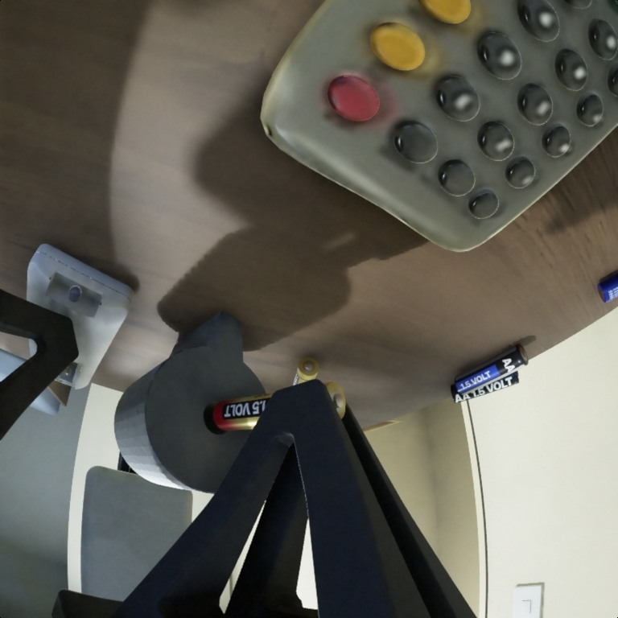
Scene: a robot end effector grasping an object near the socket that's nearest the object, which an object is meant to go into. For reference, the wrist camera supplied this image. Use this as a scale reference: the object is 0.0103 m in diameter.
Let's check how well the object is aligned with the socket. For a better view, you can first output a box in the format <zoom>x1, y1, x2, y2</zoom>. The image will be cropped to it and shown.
<zoom>180, 360, 280, 460</zoom>
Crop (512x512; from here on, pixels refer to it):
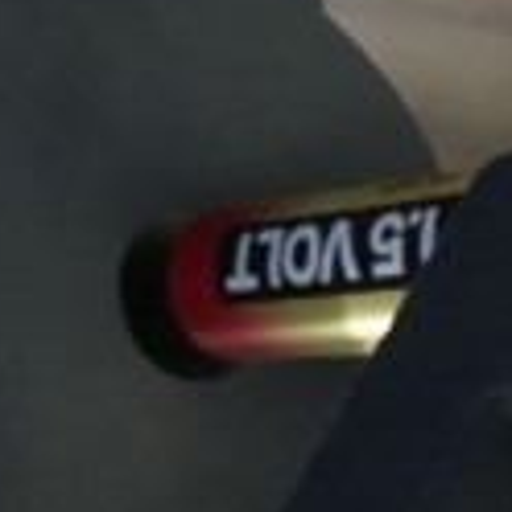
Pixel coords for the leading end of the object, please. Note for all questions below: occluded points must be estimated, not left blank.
[224, 284]
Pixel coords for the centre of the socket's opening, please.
[194, 297]
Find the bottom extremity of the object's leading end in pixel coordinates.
[240, 358]
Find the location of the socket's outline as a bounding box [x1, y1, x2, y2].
[118, 213, 266, 381]
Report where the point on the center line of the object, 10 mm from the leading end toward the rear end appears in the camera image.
[328, 274]
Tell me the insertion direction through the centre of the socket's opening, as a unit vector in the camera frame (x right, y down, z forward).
[-0.74, 0.39, 0.55]
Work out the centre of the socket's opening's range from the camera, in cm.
10.5 cm
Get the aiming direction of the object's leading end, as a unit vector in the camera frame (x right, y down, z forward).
[-0.83, 0.29, 0.48]
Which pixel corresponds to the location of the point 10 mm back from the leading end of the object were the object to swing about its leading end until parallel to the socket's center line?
[311, 262]
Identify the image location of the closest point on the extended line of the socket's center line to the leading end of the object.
[202, 295]
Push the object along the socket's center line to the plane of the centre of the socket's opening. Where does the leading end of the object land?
[215, 286]
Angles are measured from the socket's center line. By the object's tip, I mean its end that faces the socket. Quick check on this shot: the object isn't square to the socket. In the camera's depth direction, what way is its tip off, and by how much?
Toward the camera, 6°
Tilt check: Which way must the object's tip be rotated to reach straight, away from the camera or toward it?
The tip must be rotated 6° away from the camera.
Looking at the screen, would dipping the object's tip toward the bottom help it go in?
Yes
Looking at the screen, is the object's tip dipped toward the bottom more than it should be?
No
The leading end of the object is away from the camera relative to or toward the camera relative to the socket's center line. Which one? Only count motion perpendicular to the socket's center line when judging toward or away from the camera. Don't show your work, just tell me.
Away
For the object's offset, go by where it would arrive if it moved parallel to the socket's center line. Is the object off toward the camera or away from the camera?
away from the camera
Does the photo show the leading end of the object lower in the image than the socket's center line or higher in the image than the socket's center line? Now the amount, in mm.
0.4 mm higher
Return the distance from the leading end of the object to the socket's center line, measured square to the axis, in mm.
2.0
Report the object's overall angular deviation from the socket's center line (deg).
9
